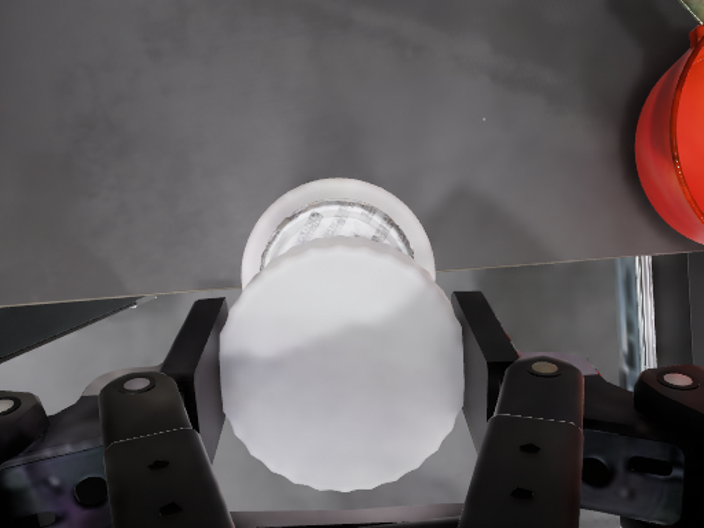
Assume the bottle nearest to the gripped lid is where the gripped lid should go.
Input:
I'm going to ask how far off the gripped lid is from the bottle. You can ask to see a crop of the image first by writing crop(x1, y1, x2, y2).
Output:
crop(160, 110, 560, 510)
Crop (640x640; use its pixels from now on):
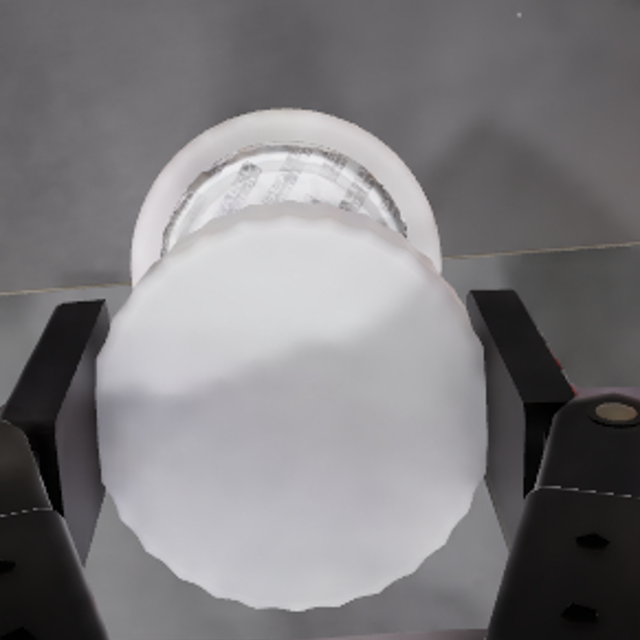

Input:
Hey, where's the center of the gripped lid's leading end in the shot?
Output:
x=293, y=384

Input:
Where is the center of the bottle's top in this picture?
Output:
x=287, y=272

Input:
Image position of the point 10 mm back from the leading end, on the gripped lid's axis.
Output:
x=292, y=401

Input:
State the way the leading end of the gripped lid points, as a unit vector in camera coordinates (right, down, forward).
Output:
[0.00, -0.10, 1.00]

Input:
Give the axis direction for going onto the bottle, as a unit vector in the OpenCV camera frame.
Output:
[-0.02, -0.05, 1.00]

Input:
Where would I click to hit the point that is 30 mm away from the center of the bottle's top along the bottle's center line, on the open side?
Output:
x=287, y=288

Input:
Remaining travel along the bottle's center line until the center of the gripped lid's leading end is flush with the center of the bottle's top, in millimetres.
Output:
Hard to tell when looking along the axis: probably 17 to 37 mm. A look from the side would help.

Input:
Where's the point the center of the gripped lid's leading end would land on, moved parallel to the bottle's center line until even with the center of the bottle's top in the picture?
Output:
x=292, y=360

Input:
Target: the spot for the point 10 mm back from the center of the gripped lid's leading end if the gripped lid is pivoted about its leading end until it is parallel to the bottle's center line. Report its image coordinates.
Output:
x=294, y=397

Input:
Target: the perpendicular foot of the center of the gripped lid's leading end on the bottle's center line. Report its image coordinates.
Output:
x=287, y=284

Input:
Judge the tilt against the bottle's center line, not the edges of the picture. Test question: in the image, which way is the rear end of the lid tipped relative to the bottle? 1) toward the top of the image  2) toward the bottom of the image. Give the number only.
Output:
2

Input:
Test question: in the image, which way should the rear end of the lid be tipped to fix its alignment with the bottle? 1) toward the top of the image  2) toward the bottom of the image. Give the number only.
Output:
1

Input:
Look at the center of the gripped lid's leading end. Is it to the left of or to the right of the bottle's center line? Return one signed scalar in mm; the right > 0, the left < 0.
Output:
0.9

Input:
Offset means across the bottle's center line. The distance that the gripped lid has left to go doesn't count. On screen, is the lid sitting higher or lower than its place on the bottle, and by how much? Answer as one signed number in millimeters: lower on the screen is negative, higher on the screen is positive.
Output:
-13.9 mm

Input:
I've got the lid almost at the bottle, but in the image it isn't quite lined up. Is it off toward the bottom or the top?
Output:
bottom
